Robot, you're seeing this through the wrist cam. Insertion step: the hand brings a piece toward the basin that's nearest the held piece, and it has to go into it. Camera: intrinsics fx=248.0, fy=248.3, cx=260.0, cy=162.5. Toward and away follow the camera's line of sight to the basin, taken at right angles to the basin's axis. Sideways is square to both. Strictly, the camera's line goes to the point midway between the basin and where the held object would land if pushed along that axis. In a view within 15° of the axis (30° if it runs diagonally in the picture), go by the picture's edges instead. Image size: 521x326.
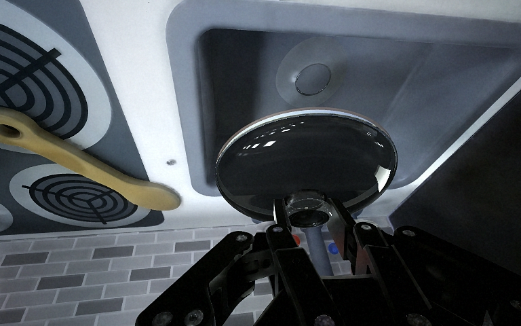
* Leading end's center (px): [301, 174]
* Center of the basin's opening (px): [338, 132]
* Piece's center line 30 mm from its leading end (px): [306, 212]
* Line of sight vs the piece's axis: 56°
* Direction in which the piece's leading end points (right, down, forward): [-0.01, -0.79, 0.61]
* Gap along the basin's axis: 41.2 mm
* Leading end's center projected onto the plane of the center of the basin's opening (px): [290, 134]
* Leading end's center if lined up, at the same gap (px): [355, 171]

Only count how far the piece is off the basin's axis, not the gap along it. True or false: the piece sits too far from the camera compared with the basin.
False

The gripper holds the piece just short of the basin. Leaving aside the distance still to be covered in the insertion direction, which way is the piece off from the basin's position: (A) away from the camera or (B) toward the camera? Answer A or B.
B
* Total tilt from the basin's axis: 7°
